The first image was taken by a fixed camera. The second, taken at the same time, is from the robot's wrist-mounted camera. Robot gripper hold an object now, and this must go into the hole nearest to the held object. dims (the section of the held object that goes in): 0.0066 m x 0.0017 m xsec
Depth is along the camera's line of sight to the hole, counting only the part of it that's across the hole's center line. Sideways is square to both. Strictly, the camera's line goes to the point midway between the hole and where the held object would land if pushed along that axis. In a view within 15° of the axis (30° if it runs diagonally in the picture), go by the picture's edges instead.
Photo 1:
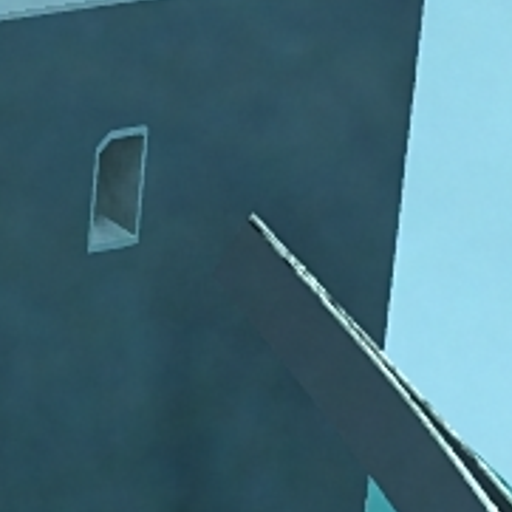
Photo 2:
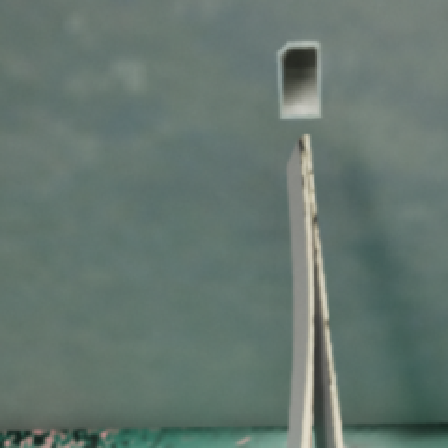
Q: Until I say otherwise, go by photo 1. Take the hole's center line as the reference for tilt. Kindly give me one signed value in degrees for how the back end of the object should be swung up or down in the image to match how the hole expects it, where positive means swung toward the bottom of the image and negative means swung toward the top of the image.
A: -17°
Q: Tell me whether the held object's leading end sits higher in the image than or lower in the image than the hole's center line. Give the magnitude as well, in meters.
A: higher, 0.0013 m
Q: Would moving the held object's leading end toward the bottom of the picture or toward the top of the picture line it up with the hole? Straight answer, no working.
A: down
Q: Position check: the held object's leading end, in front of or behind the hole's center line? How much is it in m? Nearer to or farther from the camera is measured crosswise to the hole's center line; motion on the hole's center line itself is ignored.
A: in front, 0.0010 m
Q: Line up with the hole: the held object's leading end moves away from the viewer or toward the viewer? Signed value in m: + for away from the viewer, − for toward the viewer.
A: 0.0010
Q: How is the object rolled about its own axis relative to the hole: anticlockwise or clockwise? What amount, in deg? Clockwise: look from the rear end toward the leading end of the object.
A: clockwise, 15 degrees
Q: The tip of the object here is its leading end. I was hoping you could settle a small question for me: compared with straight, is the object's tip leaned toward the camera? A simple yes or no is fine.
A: Yes
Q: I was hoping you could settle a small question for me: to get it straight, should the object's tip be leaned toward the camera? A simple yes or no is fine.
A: No
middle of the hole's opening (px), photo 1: [117, 189]
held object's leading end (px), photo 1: [231, 241]
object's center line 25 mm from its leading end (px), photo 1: [397, 454]
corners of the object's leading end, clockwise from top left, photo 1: [244, 212], [256, 213], [219, 270], [207, 269]
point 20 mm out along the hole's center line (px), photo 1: [256, 275]
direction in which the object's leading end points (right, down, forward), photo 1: [-0.49, -0.68, 0.55]
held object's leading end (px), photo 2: [298, 149]
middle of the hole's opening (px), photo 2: [299, 81]
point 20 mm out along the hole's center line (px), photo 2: [299, 179]
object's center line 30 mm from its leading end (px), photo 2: [305, 395]
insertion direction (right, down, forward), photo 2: [-0.01, -0.71, 0.70]
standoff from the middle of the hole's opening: 0.0166 m
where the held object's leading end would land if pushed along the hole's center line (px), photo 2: [298, 69]
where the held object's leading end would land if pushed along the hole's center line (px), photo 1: [118, 171]
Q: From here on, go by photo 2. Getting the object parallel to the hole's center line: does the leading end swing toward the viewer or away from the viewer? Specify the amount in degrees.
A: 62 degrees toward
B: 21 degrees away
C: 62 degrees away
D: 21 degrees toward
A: B
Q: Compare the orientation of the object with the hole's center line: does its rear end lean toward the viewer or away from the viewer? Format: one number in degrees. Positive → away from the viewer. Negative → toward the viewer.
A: 21
